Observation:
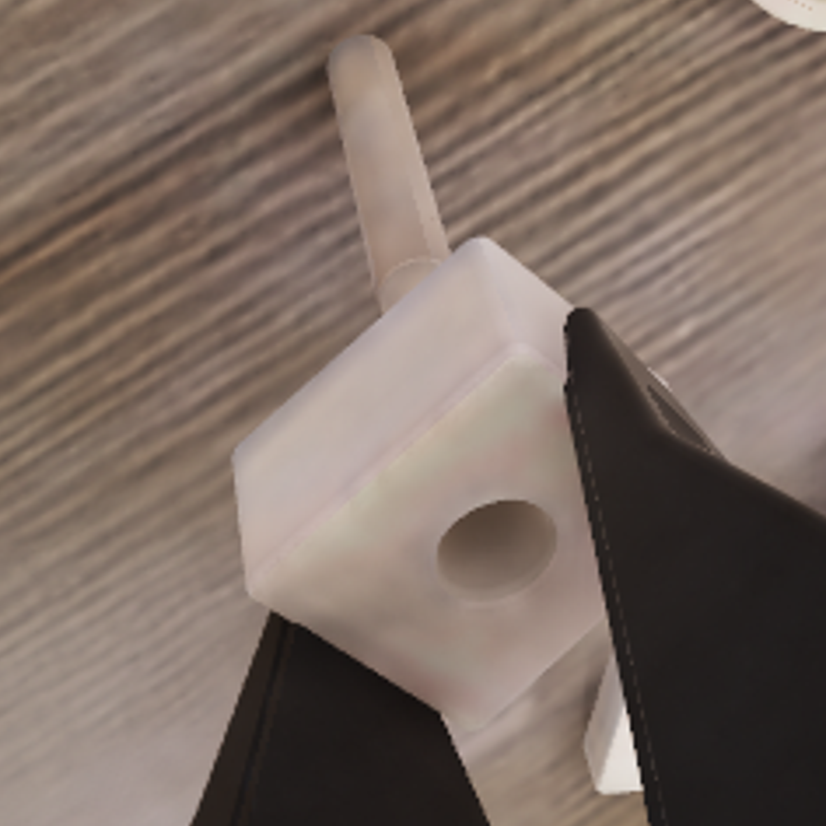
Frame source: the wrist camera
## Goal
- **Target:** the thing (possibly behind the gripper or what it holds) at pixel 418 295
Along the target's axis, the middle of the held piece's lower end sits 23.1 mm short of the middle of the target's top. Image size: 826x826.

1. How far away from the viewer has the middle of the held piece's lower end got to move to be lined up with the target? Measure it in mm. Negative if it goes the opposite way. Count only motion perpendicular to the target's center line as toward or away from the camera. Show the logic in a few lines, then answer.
Leading end at (457, 420), target at (418, 295)
Gap along the axis ≈ 23.1 mm
Pushed straight on, it lands at (417, 267)
Its miss has a component of 26.7 px toward the viewer
Scale that way ≈ 7.9 px/mm
Offset = 26.7 / 7.9 = 3.4 mm
Answer: 3.4
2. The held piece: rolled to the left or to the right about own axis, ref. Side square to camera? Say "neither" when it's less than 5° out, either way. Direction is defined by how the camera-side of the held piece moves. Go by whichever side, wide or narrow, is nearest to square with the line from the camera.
left
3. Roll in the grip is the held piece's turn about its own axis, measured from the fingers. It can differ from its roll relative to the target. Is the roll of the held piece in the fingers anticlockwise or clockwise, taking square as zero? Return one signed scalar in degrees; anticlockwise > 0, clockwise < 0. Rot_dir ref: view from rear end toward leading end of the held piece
1
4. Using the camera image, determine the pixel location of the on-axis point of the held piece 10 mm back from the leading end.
(481, 500)
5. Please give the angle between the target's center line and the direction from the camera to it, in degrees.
38
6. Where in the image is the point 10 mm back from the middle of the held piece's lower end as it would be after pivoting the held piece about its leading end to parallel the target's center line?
(478, 500)
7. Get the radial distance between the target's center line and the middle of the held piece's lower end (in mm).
3.4
